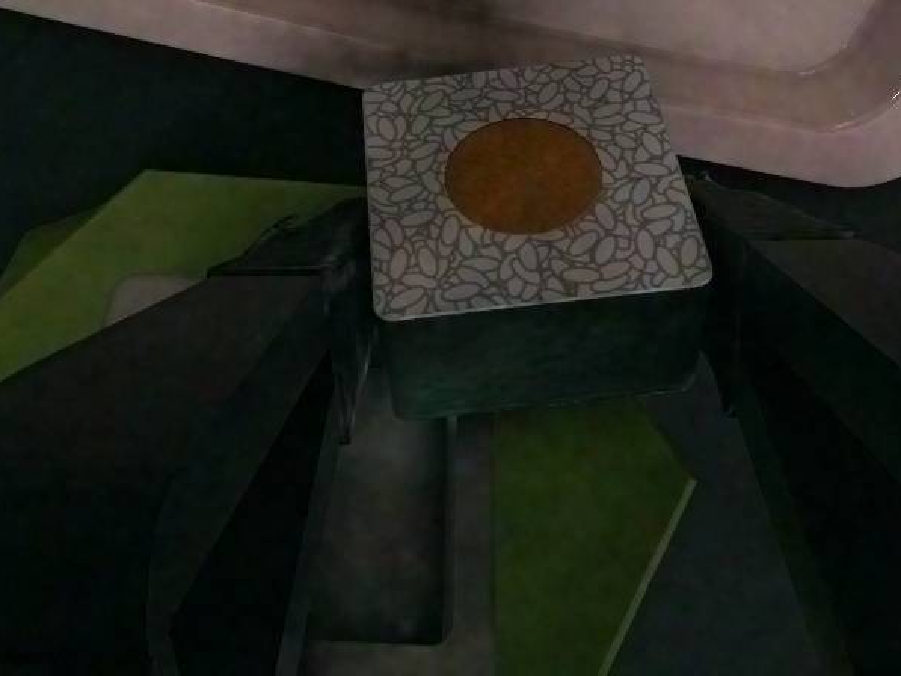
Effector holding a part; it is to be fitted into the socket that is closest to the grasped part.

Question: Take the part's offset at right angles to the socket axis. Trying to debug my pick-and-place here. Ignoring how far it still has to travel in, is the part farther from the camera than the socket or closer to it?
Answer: Farther

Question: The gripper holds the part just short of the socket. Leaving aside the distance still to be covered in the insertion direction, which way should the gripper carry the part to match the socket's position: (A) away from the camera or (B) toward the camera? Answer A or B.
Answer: B

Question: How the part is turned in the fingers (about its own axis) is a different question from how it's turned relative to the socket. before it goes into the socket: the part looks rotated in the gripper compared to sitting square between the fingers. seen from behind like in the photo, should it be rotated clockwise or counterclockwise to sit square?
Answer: clockwise

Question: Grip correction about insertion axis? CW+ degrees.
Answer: +5°

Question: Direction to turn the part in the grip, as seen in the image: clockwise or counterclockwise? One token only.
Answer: clockwise

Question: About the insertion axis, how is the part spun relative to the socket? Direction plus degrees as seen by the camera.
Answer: CCW 7°

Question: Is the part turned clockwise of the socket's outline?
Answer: No.

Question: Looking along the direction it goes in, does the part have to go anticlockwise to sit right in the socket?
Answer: No

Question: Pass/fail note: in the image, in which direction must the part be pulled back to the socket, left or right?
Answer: Left

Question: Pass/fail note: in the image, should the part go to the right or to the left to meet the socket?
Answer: To the left

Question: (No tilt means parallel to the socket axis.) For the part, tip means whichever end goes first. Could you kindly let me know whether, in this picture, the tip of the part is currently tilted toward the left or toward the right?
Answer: The tip is tilted toward the right.

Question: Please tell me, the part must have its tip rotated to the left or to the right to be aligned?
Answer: To the left.
